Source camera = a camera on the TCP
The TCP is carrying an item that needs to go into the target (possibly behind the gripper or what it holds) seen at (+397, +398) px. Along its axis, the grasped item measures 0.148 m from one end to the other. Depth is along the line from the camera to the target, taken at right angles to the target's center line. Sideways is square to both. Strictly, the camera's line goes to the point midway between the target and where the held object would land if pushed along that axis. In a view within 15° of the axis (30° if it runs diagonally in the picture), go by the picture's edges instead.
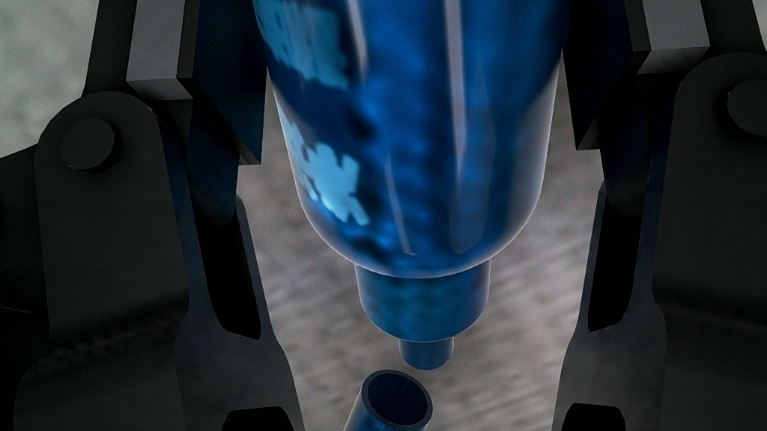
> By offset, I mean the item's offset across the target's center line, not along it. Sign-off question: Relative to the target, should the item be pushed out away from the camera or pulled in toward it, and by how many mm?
In toward the camera, 2.5 mm
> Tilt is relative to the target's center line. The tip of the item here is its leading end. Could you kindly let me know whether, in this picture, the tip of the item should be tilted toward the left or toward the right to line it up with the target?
The tip should be tilted toward the left.
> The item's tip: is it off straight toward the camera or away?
Away, by 19°.
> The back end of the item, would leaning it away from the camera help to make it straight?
Yes
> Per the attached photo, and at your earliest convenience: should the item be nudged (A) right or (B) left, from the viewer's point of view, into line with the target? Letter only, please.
B
